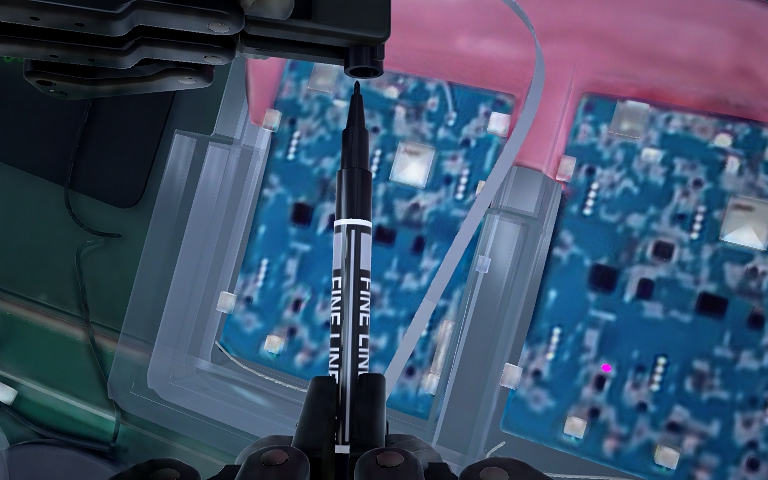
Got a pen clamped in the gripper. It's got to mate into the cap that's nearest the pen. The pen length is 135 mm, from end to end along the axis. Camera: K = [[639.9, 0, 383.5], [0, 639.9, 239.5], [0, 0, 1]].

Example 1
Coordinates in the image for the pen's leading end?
(357, 80)

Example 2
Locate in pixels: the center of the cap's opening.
(363, 72)

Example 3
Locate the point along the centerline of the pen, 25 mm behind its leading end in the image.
(354, 168)

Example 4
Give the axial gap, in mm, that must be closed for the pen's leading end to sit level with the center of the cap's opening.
3 mm

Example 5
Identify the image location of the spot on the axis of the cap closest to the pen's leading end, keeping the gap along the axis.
(363, 81)

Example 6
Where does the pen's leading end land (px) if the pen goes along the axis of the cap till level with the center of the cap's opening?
(357, 71)

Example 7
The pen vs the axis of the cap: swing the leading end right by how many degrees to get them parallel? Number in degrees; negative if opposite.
0

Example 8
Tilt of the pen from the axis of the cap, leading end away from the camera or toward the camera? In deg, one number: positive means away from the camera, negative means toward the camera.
6

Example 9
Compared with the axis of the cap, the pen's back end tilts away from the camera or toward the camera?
Toward

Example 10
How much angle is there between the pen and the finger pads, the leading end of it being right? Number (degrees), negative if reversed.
1

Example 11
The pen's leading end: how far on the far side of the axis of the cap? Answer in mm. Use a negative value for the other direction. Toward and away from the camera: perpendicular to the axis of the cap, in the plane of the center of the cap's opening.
0

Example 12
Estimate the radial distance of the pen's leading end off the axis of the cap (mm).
2
